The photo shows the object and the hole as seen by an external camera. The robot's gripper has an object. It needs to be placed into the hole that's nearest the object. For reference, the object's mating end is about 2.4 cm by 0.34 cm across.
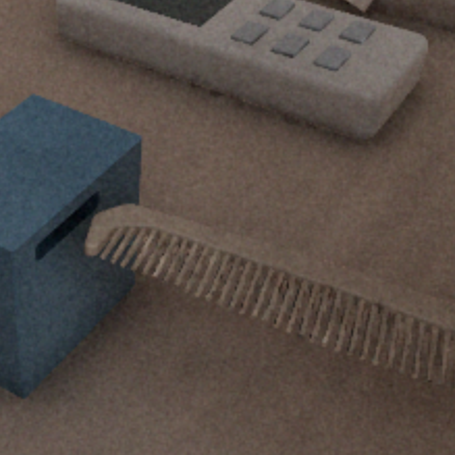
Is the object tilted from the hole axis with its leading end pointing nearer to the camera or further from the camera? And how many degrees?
nearer, 5°
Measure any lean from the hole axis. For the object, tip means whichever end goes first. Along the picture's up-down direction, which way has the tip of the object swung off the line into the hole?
Downward
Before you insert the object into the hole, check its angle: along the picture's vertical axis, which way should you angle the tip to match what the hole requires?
Up
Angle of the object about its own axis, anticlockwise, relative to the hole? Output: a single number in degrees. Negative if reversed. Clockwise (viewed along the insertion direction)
-9
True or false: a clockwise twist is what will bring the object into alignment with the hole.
False
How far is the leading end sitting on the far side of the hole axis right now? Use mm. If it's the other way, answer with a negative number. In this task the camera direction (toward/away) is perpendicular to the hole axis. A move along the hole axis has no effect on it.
-0.8
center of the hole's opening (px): [68, 225]
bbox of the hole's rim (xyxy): [35, 189, 99, 263]
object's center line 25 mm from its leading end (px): [189, 255]
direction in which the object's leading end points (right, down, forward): [-0.87, -0.36, 0.35]
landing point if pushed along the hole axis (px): [73, 211]
